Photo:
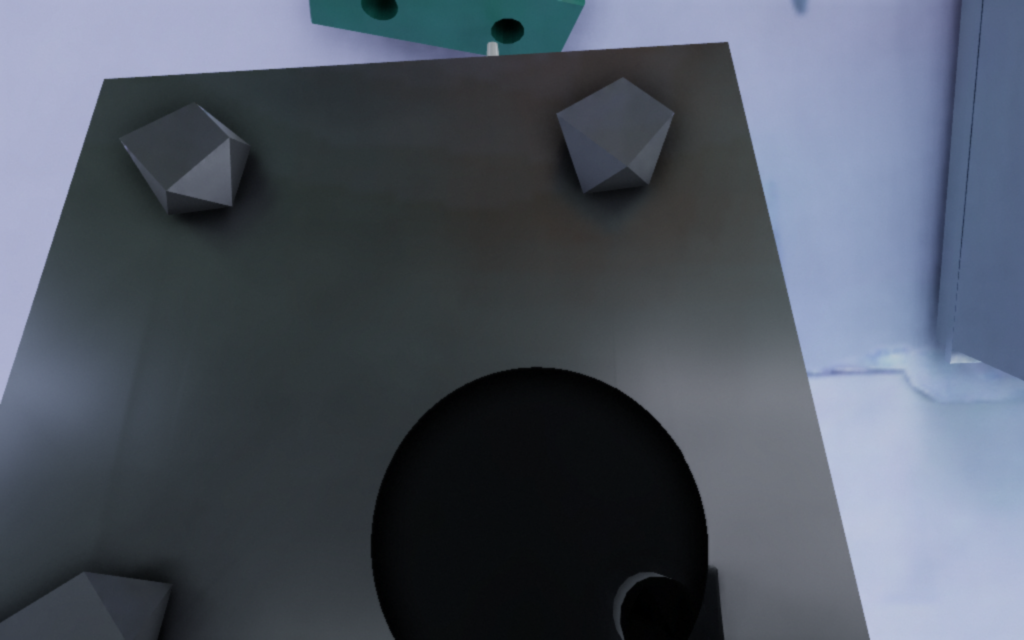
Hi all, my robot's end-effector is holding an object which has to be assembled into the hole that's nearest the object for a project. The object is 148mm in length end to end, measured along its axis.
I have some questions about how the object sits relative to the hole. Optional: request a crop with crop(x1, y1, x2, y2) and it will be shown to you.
crop(440, 0, 550, 110)
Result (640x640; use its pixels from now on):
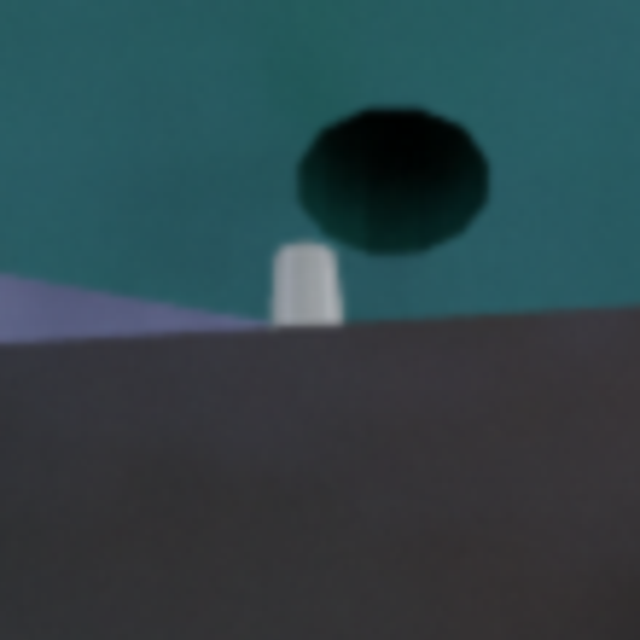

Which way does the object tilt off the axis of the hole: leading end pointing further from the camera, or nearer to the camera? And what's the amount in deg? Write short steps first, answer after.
If it were straight, the object would be seen about 48° from end-on
It's seen about 62° from end-on
Its rear end leans 62 - 48 = 14° further from the camera, so its leading end points nearer to the camera
=> 14° nearer

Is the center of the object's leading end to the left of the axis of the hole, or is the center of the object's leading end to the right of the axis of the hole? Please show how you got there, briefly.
Leading end at [304, 258], hole at [393, 183]
Gap along the axis ≈ 3.0 mm
Pushed straight in, it lands at [304, 183]
Its miss has a component of 89.3 px to the left
Scale that way ≈ 30.01 px/mm
Offset = 89.3 / 30.01 = 3.0 mm
=> Left
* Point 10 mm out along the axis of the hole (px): [398, 440]
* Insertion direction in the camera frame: [-0.02, -0.97, 0.25]
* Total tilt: 13°
